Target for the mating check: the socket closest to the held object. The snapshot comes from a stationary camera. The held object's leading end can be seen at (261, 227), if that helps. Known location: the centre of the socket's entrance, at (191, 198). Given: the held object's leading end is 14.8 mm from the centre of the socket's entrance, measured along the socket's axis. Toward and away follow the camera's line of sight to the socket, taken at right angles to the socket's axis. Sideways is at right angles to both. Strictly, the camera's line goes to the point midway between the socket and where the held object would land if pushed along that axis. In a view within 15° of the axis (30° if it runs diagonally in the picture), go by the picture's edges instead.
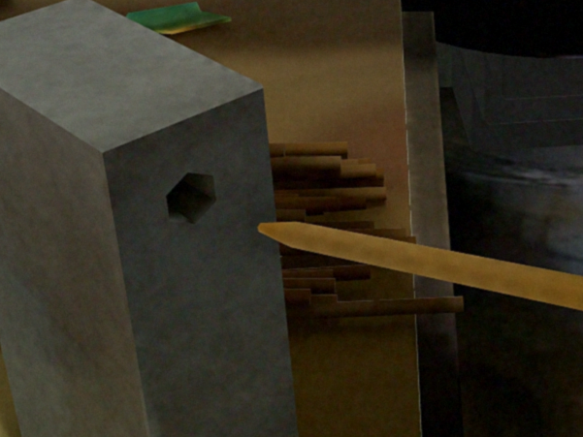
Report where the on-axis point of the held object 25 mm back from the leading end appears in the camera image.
(370, 249)
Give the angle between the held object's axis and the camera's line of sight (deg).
36
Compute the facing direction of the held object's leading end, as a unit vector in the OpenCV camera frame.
[-0.64, -0.07, 0.77]
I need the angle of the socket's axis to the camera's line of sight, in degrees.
42
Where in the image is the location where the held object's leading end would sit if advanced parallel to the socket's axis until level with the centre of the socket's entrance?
(203, 191)
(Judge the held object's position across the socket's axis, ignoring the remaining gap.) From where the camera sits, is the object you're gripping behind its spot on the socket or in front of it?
Behind
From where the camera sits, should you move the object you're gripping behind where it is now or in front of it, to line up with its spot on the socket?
In front
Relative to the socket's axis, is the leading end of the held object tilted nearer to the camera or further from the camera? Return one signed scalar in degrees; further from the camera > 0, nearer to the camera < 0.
11
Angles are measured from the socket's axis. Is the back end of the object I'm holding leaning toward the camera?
Yes.
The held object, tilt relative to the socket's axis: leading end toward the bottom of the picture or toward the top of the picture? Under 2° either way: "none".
Down
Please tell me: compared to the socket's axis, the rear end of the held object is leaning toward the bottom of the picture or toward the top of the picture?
Up
